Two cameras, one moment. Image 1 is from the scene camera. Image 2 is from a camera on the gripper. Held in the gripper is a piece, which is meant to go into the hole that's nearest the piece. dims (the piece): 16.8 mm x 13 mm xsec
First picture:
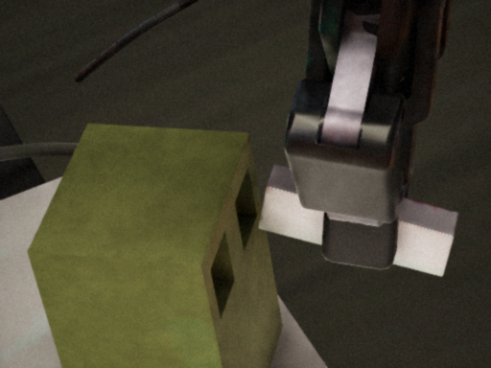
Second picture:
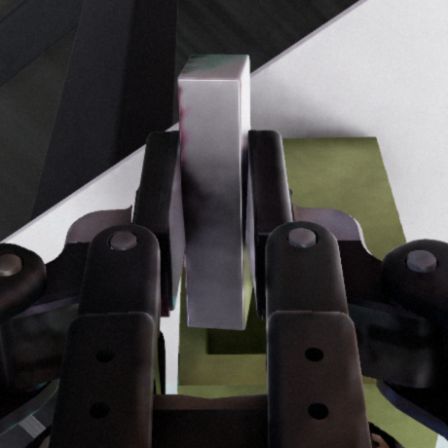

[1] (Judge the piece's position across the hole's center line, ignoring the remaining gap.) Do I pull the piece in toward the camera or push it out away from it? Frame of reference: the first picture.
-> Pull it in toward the camera, 2.2 mm.

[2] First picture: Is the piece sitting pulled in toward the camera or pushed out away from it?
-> Pushed out away from the camera, 2.2 mm.

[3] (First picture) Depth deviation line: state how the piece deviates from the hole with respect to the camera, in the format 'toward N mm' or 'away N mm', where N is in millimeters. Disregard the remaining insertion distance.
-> away 2.2 mm

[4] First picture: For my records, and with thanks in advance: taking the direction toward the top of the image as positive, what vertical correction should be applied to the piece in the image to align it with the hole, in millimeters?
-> -4.4 mm

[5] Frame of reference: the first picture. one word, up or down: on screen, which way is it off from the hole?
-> up

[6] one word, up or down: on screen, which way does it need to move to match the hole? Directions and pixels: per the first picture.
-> down

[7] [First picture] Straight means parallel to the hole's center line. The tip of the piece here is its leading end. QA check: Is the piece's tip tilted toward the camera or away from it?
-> The tip is tilted 11° toward the camera.

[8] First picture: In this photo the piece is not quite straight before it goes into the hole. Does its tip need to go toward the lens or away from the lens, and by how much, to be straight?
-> Away from the lens, 11°

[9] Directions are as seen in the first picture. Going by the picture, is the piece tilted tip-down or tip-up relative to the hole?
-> tip-up

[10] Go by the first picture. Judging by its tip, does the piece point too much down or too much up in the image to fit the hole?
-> up

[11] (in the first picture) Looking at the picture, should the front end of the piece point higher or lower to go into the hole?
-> lower
